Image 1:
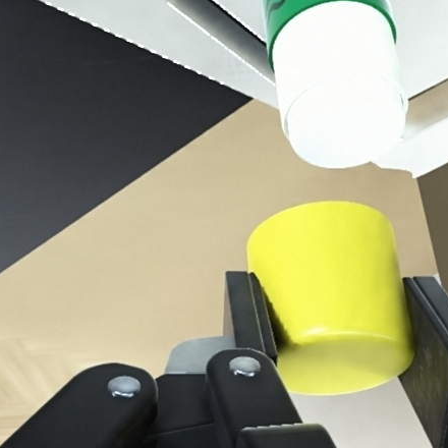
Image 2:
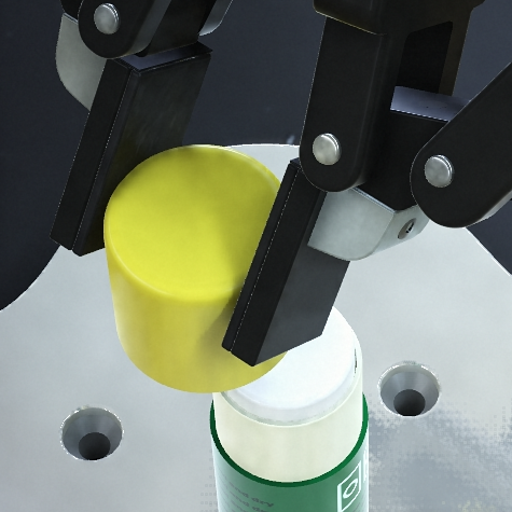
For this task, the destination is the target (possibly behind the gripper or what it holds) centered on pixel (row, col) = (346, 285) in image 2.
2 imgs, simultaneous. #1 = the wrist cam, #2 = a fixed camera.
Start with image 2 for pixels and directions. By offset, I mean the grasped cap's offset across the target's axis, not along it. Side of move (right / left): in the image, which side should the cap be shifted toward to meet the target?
Right
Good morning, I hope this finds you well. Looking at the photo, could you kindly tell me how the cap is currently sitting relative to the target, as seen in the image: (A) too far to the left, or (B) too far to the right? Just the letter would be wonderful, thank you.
A
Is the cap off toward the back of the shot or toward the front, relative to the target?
Toward the front
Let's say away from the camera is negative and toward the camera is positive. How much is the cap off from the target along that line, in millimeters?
+4 mm
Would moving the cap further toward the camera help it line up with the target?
No
